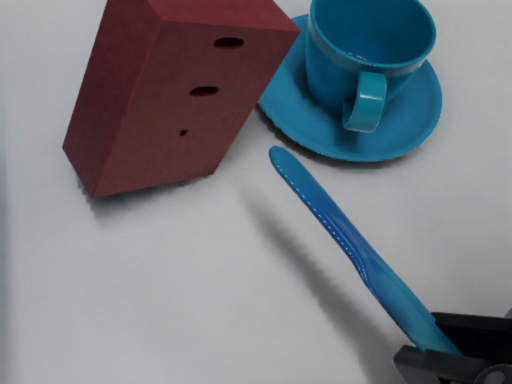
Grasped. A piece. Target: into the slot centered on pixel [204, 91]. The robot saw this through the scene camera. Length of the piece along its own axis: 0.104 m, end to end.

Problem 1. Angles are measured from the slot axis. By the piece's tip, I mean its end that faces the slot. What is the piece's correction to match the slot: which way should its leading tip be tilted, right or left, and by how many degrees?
Right, 2 degrees
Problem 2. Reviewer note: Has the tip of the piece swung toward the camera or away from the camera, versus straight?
The tip has swung 14° toward the camera.
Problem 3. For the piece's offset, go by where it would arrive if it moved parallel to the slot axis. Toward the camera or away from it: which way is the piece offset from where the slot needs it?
Away
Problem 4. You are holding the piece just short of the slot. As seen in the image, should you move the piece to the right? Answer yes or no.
No
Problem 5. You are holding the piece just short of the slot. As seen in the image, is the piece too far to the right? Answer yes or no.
Yes
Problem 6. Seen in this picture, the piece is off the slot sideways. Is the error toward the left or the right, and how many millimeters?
Toward the right, 7 mm
